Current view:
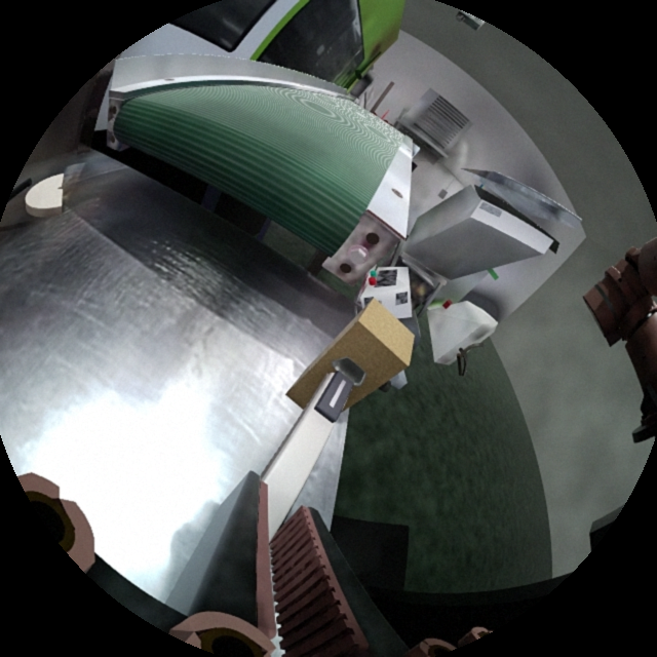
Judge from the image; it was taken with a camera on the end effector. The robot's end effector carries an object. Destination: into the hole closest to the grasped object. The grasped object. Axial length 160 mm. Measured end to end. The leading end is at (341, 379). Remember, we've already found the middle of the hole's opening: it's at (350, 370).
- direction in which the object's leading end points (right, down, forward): [0.37, -0.46, 0.80]
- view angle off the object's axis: 45°
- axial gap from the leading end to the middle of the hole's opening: 4.0 mm
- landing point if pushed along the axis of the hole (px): (344, 375)
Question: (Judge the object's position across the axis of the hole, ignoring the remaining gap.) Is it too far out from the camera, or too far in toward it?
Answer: Too far out from the camera, 5.1 mm.
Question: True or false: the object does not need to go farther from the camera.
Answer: True
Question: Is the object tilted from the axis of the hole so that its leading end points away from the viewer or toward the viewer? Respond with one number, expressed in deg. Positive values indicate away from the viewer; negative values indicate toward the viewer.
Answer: -1
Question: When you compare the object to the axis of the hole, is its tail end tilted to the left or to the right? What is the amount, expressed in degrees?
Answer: 1° right
